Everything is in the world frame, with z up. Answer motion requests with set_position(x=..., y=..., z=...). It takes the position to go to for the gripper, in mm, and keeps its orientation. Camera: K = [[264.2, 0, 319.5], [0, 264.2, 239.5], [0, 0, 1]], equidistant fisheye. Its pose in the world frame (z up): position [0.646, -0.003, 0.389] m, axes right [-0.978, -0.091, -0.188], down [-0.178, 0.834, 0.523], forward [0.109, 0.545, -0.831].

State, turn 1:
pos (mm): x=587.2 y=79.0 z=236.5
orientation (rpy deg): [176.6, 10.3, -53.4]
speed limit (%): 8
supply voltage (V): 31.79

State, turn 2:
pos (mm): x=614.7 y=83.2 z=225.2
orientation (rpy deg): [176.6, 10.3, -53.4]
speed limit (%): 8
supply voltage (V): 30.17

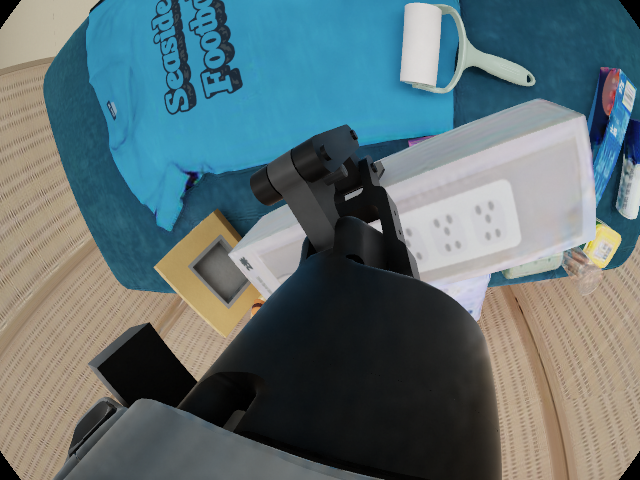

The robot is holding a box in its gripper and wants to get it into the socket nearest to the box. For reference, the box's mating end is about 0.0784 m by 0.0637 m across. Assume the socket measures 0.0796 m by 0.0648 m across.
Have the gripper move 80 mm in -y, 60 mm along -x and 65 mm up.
set_position(x=554.7, y=3.2, z=290.2)
